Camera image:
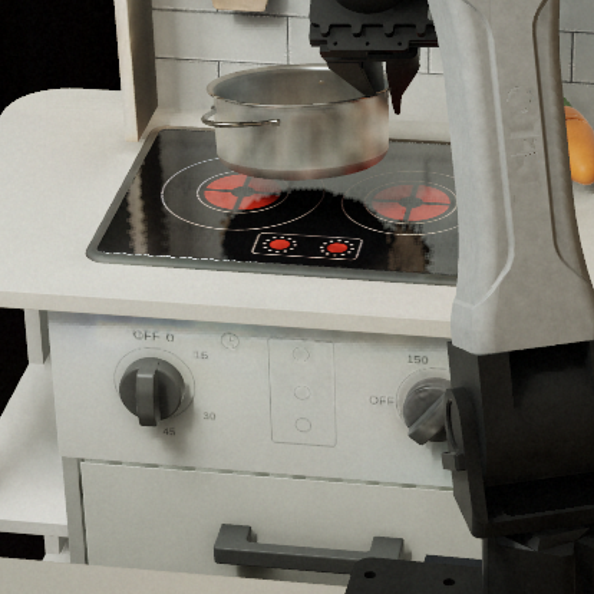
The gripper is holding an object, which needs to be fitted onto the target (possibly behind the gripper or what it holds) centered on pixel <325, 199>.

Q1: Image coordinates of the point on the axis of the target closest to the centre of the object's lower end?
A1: (324, 161)

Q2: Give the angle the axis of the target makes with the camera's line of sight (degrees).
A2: 63

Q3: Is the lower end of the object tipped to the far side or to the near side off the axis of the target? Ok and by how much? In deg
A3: 12° to the near side

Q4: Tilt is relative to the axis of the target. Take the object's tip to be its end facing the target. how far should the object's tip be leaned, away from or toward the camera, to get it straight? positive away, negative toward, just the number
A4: +12°

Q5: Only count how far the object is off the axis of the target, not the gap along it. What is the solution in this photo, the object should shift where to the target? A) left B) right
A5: B

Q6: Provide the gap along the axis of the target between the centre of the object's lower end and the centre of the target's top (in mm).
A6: 27.5

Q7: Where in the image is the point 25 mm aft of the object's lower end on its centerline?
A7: (301, 125)

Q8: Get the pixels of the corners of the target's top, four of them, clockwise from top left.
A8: (160, 127), (540, 149), (510, 279), (94, 251)

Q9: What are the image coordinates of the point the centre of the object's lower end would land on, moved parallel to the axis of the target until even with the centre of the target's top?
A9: (304, 200)

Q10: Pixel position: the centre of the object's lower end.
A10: (303, 162)

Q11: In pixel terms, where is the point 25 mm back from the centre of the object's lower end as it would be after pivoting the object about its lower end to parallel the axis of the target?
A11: (302, 127)
